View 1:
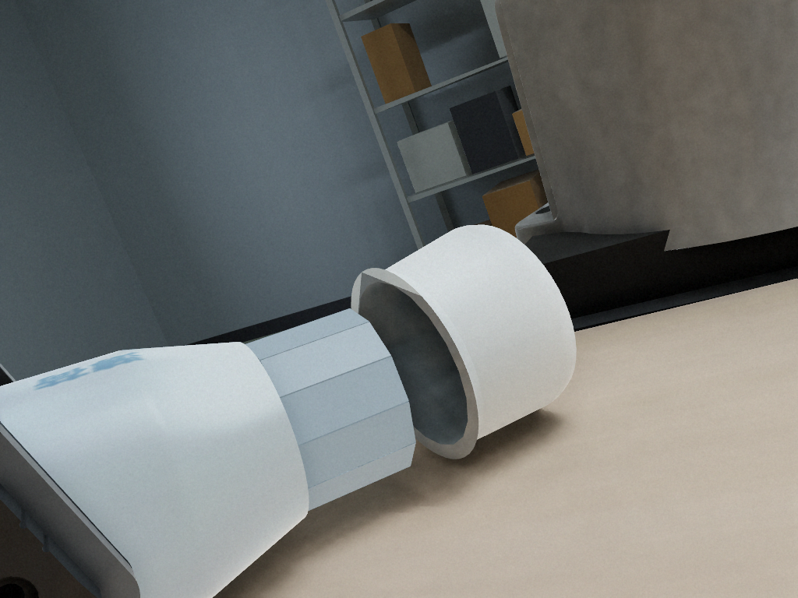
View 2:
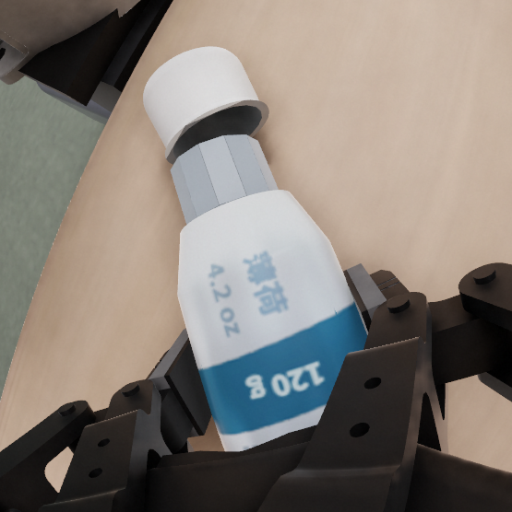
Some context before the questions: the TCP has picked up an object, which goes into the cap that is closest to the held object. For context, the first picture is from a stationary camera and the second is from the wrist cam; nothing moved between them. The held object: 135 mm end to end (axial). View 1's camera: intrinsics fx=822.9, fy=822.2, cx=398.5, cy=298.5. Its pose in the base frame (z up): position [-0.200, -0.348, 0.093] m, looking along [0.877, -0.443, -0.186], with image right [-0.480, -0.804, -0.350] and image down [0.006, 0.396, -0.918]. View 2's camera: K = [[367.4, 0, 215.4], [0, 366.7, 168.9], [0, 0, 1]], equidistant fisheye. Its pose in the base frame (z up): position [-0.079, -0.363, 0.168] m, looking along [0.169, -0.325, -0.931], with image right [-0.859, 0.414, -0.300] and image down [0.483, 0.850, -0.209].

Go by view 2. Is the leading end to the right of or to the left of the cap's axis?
left
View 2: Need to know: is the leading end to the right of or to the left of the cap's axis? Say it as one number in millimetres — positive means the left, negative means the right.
5
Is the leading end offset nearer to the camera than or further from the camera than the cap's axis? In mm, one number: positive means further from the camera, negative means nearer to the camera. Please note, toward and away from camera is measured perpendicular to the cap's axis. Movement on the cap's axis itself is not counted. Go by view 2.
3
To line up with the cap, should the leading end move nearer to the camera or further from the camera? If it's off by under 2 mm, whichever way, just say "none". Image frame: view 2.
nearer
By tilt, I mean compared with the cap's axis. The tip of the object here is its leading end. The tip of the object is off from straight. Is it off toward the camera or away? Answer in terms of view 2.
away
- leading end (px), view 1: (374, 388)
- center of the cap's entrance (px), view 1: (409, 364)
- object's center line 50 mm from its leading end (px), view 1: (111, 488)
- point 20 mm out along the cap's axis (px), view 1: (320, 412)
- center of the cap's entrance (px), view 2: (218, 135)
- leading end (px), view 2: (215, 160)
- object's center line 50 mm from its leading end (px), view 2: (264, 297)
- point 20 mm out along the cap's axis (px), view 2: (243, 185)
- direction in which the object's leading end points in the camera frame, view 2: [-0.31, -0.86, 0.41]
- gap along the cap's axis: 7 mm
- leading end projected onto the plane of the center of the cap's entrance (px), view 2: (207, 144)
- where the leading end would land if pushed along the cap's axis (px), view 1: (401, 374)
